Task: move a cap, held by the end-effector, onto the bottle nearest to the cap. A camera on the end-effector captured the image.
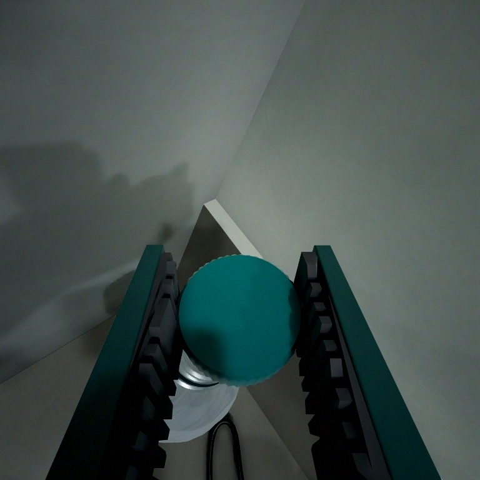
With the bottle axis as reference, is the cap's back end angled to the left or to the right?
left
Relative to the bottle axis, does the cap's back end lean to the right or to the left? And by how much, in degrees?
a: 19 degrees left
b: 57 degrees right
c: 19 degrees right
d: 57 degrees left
a
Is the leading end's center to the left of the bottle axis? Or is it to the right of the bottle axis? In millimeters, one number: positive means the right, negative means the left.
0.4
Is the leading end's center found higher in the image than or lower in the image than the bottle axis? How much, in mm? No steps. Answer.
0.1 mm lower
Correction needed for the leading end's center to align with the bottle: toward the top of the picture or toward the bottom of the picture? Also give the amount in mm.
0.1 mm up
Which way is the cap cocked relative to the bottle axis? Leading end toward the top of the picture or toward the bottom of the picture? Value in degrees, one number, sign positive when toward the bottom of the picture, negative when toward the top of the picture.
2
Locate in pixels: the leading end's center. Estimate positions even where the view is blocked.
(239, 321)
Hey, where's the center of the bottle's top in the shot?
(213, 337)
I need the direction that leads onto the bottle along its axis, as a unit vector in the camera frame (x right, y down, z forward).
[-0.35, 0.48, 0.80]
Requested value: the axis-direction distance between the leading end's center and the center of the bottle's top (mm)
25.0
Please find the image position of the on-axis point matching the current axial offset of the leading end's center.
(237, 321)
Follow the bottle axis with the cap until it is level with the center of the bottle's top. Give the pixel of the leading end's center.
(214, 338)
